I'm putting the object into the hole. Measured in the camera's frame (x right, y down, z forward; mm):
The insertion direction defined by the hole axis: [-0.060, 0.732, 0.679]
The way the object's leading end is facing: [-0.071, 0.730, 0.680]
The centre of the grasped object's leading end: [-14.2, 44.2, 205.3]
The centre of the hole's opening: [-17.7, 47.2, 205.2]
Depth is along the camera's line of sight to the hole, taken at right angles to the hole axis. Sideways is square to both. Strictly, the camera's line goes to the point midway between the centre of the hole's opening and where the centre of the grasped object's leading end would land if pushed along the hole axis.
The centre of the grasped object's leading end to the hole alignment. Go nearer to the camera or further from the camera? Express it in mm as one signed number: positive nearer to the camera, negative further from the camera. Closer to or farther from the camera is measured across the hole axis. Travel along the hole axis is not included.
2
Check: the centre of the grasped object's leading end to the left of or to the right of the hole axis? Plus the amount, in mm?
Right, 3 mm
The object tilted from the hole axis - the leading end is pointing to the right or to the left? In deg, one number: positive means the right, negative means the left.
-1
